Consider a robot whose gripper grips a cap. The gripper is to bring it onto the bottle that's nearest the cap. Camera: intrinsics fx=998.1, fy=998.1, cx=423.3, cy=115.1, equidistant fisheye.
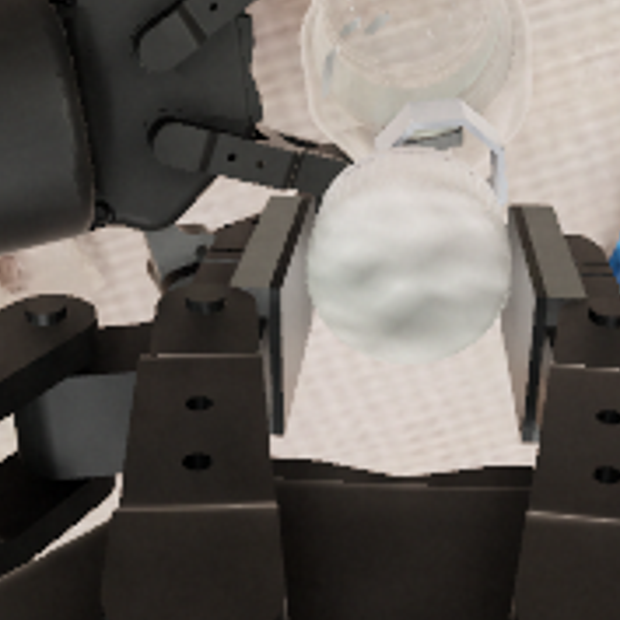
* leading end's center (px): [410, 235]
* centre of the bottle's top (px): [442, 181]
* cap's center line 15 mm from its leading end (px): [408, 273]
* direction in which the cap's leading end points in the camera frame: [0.00, -0.27, 0.96]
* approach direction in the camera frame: [-0.06, -0.30, 0.95]
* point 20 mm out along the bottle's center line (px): [450, 224]
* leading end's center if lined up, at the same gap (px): [453, 237]
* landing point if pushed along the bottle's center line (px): [404, 179]
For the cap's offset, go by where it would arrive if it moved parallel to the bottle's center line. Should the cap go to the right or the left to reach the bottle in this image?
The right
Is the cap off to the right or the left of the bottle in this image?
The left
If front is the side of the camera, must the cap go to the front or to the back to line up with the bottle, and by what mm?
To the back, 2 mm.
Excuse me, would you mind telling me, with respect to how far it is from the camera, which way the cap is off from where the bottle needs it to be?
Too near the camera
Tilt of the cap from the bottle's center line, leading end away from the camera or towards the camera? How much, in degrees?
away, 2.5°
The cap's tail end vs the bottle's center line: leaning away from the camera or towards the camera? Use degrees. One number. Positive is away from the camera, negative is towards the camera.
-2.5
